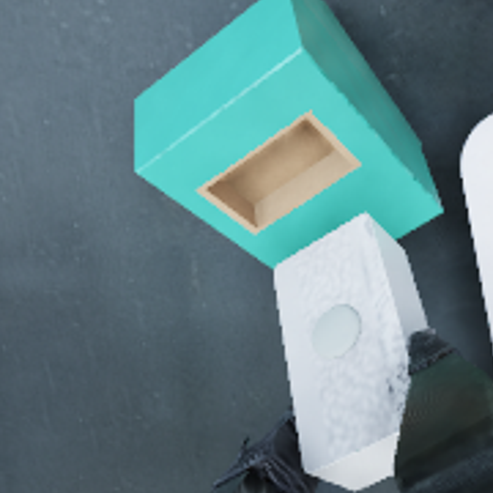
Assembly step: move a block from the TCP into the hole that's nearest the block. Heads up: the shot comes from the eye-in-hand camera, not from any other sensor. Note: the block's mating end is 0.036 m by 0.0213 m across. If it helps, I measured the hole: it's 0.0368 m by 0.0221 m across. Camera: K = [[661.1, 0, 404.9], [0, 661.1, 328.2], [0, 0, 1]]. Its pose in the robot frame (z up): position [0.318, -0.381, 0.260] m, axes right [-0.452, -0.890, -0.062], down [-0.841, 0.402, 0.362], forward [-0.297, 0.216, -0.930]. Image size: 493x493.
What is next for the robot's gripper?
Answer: Shift the block 13 mm left and 26 mm toward the camera. Then slide it straight in.
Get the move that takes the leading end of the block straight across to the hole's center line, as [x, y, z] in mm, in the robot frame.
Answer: [23.1, 1.6, 17.7]
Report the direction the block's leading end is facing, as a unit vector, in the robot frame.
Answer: [0.62, -0.01, -0.79]
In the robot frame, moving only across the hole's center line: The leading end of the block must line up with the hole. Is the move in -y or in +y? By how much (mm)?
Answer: +y, 2 mm
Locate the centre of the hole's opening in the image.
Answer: [280, 177]
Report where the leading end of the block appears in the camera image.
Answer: [338, 256]
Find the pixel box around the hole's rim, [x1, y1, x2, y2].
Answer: [204, 117, 353, 228]
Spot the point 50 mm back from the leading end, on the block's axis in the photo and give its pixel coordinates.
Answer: [369, 392]
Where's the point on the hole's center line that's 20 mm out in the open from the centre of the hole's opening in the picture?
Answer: [288, 226]
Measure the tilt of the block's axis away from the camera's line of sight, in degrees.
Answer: 49°
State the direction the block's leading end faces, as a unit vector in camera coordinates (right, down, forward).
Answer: [-0.22, -0.81, 0.55]
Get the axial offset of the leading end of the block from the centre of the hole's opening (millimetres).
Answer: 11 mm
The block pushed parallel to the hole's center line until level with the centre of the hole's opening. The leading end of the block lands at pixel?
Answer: [333, 231]
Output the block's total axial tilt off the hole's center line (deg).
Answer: 1°
